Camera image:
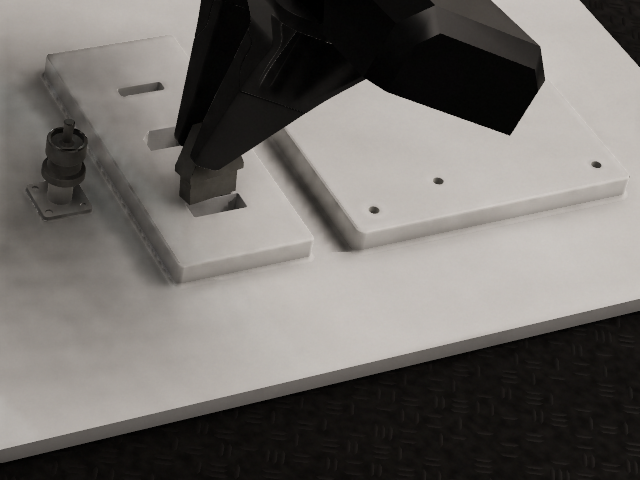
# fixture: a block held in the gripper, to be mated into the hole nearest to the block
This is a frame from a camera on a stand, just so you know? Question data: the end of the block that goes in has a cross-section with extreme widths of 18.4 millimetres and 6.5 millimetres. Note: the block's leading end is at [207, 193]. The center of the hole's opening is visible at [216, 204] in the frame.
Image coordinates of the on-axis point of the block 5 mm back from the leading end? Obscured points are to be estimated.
[208, 180]
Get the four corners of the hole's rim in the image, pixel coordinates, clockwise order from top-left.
[185, 202], [237, 192], [247, 206], [194, 217]
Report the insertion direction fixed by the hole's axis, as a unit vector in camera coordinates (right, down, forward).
[-0.16, 0.75, 0.64]
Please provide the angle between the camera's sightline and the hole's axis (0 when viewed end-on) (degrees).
50°
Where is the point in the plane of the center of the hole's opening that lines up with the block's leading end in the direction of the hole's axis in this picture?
[207, 195]
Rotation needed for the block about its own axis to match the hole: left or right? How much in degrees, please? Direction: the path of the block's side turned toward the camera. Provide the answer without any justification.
Left, 8°
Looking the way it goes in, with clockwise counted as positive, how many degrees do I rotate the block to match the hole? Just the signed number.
+8
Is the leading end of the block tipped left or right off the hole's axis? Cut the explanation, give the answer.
Right
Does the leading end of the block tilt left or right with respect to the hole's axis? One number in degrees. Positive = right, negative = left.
5
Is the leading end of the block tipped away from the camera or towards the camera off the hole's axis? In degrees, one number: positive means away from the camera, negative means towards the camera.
-5
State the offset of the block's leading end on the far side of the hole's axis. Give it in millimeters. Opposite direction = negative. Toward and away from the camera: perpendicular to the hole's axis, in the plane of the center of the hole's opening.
4
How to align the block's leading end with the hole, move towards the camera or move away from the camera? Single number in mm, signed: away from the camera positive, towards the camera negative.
-4
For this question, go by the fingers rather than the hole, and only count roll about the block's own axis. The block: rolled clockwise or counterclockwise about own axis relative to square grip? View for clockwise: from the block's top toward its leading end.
Counterclockwise
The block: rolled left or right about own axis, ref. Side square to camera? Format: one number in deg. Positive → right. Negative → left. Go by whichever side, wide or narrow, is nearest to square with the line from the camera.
36
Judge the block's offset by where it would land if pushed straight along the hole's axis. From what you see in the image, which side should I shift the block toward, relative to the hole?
The right
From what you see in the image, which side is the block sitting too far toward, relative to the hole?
The left
